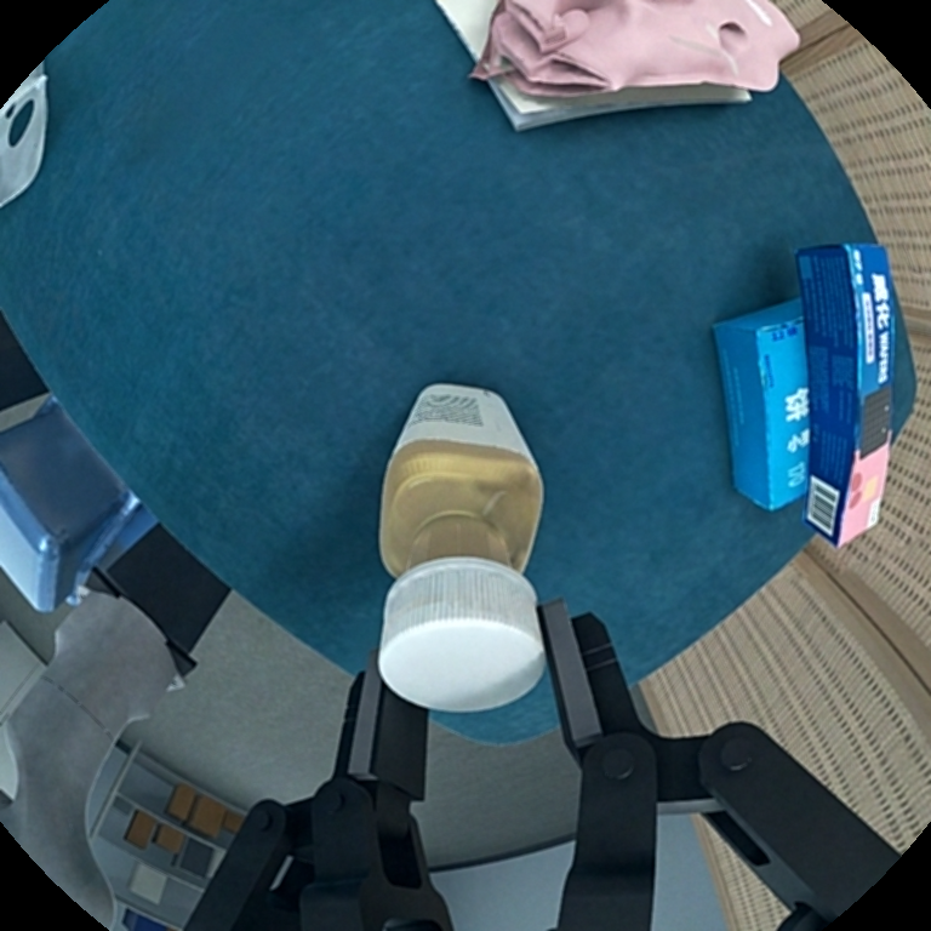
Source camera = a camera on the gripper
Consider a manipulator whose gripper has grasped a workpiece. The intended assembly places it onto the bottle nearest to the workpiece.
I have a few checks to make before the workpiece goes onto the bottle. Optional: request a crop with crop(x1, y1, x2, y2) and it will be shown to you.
crop(360, 450, 630, 720)
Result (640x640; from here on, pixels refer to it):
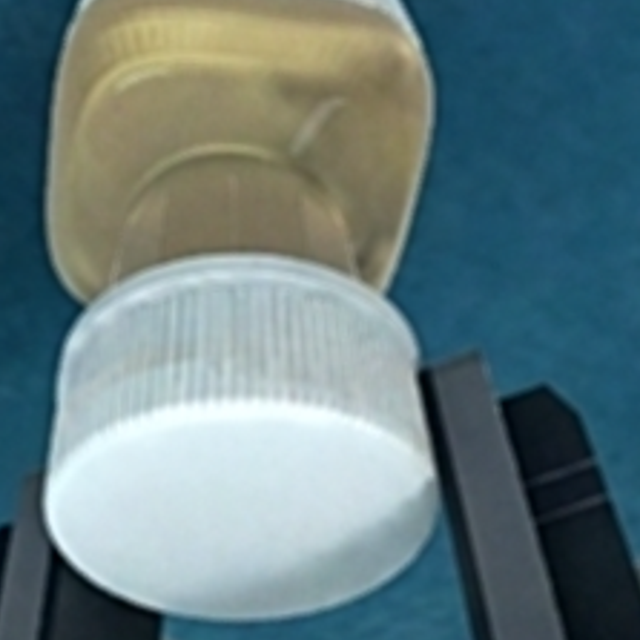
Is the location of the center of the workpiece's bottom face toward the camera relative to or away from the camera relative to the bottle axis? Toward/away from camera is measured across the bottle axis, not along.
toward
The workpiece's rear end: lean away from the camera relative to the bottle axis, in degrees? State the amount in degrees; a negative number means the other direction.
4
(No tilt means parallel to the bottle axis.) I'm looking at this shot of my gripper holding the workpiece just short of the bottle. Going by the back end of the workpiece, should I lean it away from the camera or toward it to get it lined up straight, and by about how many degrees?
Toward the camera, 4°
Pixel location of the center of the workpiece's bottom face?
(240, 389)
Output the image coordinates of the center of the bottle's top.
(235, 359)
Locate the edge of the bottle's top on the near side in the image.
(233, 247)
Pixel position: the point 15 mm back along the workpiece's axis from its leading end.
(242, 504)
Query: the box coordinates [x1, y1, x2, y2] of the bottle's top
[101, 249, 370, 450]
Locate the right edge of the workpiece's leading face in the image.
(420, 383)
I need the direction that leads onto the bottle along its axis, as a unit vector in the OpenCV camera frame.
[-0.02, -0.37, 0.93]
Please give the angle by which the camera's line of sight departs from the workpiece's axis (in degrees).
47 deg
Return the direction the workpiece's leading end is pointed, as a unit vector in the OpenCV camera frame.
[-0.02, -0.44, 0.90]
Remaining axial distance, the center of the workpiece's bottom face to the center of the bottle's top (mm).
12 mm
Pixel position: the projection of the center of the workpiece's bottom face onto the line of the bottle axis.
(236, 429)
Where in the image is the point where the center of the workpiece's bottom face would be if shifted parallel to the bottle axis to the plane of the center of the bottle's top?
(239, 319)
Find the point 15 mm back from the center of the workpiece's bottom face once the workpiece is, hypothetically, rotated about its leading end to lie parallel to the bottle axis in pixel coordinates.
(242, 496)
